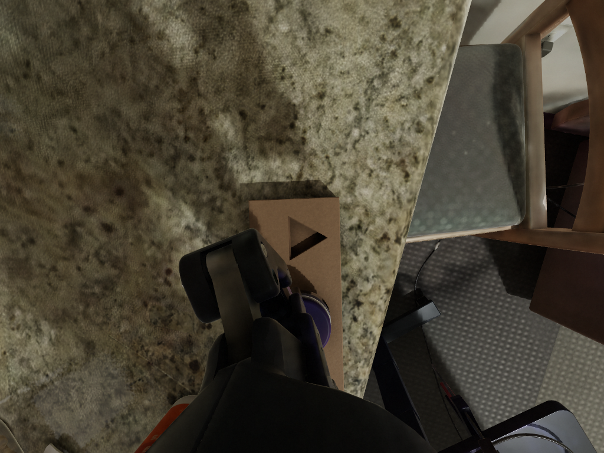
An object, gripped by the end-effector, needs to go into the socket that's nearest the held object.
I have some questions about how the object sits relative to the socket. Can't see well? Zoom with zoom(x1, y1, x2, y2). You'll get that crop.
zoom(240, 250, 360, 370)
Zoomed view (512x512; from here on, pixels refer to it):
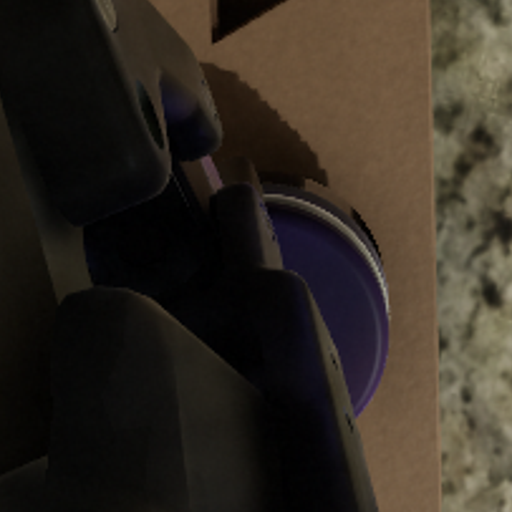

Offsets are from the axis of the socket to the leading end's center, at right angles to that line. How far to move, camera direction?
2.9 mm away from the camera.

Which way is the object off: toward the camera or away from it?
Toward the camera, 2.9 mm.

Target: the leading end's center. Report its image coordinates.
(270, 298)

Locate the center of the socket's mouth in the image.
(273, 280)

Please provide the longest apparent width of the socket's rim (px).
223 px

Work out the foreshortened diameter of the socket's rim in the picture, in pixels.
212 px

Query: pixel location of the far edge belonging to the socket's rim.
(247, 384)

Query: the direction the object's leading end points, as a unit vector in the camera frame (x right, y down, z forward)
[0.10, -0.03, 0.99]

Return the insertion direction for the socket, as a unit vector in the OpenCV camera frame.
[0.11, -0.04, 0.99]

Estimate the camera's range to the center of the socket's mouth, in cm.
20.8 cm

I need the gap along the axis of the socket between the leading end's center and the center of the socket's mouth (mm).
14.2 mm

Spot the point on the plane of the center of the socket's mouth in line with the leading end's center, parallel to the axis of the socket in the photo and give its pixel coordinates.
(278, 266)

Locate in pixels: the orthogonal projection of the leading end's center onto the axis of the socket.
(265, 314)

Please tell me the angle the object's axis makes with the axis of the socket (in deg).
1°
